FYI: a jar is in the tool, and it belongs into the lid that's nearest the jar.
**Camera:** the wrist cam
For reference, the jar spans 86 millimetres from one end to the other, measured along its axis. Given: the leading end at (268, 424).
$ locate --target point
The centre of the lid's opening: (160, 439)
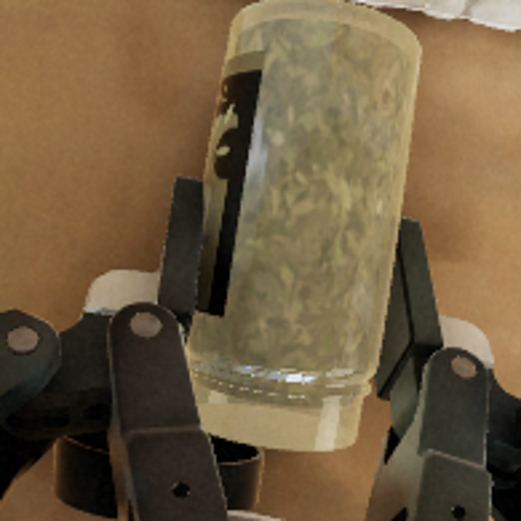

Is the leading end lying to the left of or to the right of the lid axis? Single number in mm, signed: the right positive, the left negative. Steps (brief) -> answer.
Leading end at (268, 424), lid at (160, 439)
Gap along the axis ≈ 5.9 mm
Pushed straight in, it lands at (265, 451)
Its miss has a component of 105.5 px to the right
Scale that way ≈ 4.7 px/mm
Offset = 105.5 / 4.7 = 22.4 mm
So: 22.4
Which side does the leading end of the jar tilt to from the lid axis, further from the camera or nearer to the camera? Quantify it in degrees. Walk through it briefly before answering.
If it were straight, the jar would be seen about 81° from end-on
It's seen about 77° from end-on
Its rear end leans 81 - 77 = 4° nearer to the camera, so its leading end points further from the camera
So: further, 4°
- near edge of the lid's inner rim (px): (149, 460)
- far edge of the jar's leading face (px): (264, 406)
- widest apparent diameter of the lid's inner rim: 198 px
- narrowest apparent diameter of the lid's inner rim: 38 px
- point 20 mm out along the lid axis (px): (170, 346)
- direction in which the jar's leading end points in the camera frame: [-0.15, 0.99, -0.02]
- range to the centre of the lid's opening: 14.4 cm
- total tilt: 5°
